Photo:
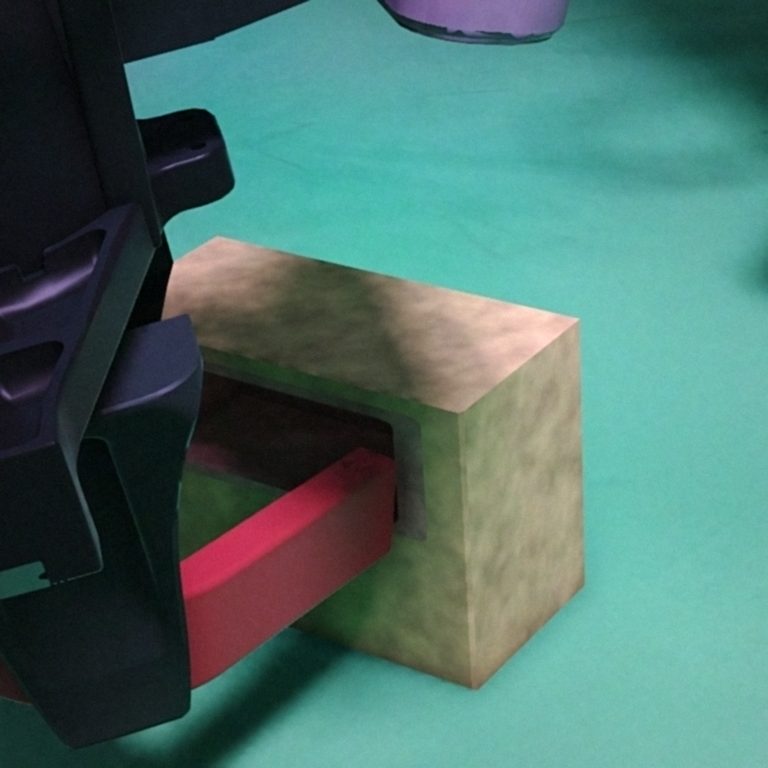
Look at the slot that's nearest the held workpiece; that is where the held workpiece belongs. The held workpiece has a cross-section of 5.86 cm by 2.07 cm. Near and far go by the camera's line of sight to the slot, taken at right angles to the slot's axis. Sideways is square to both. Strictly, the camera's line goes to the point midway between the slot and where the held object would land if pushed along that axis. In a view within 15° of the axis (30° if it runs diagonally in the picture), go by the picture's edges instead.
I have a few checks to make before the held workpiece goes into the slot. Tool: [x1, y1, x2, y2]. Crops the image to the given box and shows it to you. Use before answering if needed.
[0, 230, 450, 680]
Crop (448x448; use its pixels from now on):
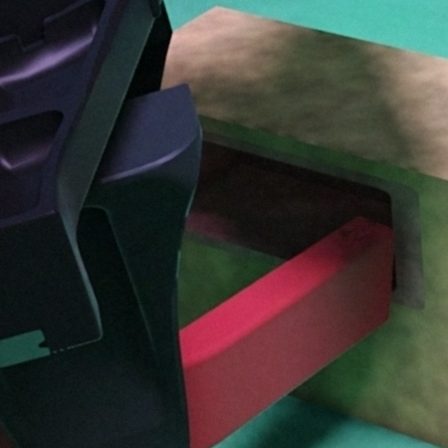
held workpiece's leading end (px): (267, 227)
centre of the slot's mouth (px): (265, 206)
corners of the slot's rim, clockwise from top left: (141, 123), (390, 191), (397, 293), (153, 219)
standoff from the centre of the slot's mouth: 3.5 mm
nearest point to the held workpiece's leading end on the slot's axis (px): (255, 214)
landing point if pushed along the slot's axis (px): (278, 219)

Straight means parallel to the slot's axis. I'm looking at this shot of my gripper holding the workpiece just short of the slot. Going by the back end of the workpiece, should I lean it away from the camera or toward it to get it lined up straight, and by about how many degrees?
Away from the camera, 3°

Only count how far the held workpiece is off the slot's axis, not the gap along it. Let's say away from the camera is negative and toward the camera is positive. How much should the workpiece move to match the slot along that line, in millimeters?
-0.6 mm

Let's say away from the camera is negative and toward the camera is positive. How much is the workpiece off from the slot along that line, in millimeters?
+0.6 mm

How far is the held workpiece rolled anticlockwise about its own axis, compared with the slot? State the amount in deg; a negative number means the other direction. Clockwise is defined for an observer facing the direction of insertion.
-5

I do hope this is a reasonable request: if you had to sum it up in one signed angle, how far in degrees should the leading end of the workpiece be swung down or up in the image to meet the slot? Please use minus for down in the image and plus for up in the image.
+3°

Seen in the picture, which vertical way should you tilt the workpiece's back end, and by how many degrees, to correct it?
Down, 3°
